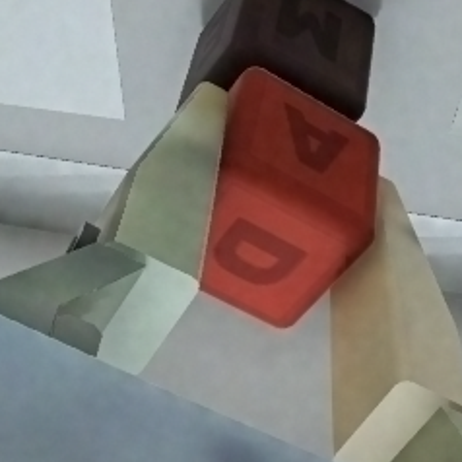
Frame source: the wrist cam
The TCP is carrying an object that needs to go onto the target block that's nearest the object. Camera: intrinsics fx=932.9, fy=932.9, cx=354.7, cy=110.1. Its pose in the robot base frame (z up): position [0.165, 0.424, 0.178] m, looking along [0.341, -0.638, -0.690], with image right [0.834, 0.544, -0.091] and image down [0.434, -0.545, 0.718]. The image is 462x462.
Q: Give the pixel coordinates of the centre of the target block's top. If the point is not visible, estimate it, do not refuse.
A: (265, 123)

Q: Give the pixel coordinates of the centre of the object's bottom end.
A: (278, 147)

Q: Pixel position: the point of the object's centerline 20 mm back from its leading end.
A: (267, 206)

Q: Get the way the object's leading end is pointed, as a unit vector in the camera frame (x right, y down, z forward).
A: [0.05, -0.58, 0.82]

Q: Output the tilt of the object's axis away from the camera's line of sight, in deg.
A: 38.2

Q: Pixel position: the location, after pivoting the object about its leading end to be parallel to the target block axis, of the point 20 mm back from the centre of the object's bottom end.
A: (264, 219)

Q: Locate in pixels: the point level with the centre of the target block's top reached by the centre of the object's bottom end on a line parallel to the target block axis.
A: (282, 126)

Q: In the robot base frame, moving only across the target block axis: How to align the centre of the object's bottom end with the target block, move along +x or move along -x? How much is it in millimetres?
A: 3.5 mm -x

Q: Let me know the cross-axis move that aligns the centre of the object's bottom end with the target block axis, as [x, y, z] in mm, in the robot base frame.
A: [-3.5, -1.7, 0.0]

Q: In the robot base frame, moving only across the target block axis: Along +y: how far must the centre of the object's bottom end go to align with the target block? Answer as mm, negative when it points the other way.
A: -1.7

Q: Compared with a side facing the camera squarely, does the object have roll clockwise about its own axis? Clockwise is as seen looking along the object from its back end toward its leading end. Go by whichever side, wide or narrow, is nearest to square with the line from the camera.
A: yes

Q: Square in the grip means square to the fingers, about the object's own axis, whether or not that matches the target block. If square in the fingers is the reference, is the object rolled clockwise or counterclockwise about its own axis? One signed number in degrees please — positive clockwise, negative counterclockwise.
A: 1.2

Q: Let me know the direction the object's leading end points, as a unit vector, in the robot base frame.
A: [0.07, -0.18, -0.98]

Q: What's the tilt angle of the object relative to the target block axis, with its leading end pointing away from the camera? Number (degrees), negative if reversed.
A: 11.1

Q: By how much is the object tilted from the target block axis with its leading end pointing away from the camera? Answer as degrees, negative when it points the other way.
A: 11.1

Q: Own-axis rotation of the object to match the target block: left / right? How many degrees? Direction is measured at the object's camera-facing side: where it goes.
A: 0.5° left

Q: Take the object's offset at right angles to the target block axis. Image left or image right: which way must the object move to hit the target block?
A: Image left

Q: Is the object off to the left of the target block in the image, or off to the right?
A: It's off to the right.

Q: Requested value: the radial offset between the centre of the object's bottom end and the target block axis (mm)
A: 3.9
